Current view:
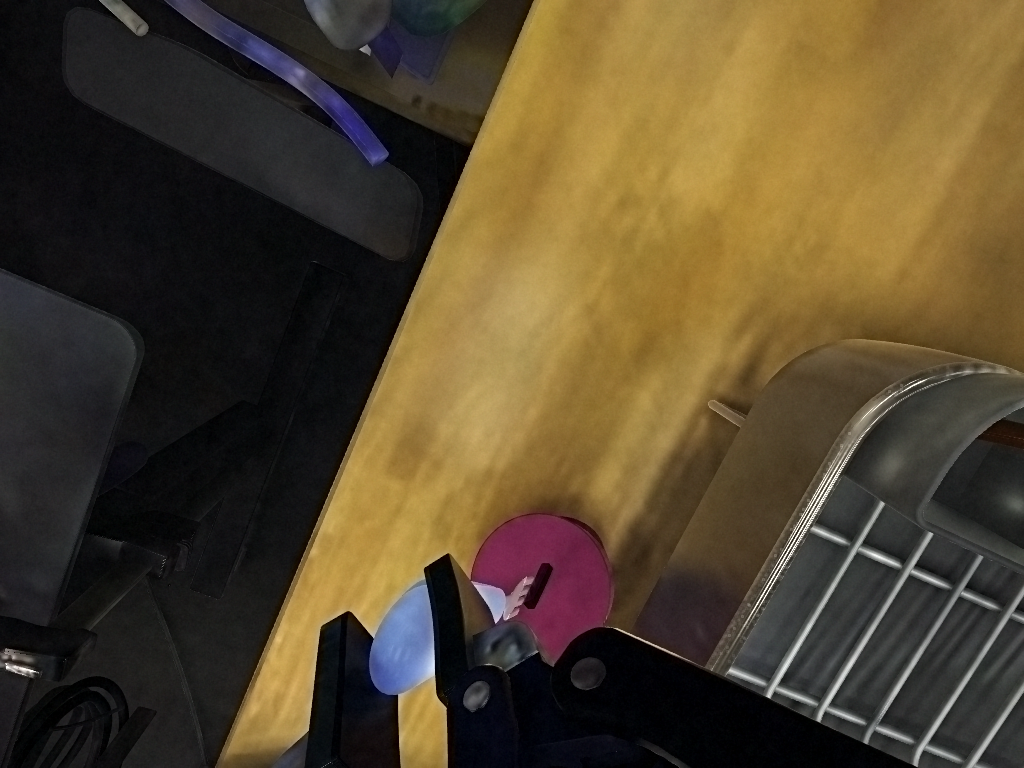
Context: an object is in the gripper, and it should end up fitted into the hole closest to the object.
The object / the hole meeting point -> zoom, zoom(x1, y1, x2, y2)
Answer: zoom(480, 560, 580, 660)
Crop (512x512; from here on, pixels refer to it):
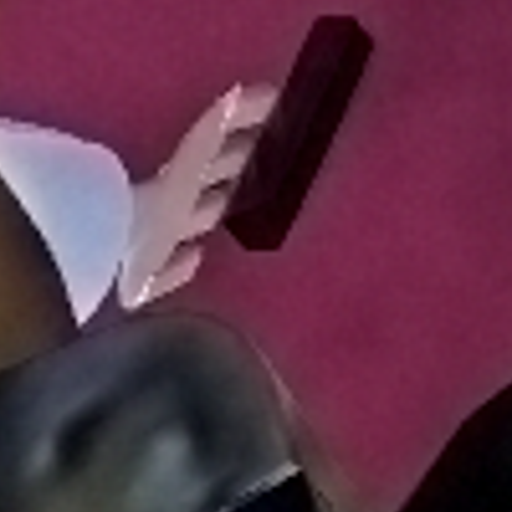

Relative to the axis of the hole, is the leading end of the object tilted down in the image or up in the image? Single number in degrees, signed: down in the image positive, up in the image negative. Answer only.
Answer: -1

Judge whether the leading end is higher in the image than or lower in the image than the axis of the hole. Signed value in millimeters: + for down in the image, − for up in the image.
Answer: 3

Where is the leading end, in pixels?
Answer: (227, 180)

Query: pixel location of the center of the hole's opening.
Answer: (299, 132)

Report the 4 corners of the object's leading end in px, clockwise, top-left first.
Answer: (263, 80), (279, 89), (190, 282), (173, 272)

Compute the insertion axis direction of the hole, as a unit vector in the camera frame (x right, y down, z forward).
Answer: [0.21, 0.29, 0.93]

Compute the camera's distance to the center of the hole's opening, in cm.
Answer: 29.5 cm

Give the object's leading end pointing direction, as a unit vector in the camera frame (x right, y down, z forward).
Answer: [0.22, 0.27, 0.94]

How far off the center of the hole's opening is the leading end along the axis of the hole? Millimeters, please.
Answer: Hard to tell when looking along the axis: roughly 22 to 53 mm. A side view would settle it.

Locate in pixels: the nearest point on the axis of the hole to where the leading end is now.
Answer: (244, 145)

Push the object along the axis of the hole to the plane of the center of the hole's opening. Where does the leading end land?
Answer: (283, 164)

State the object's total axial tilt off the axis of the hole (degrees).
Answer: 1°
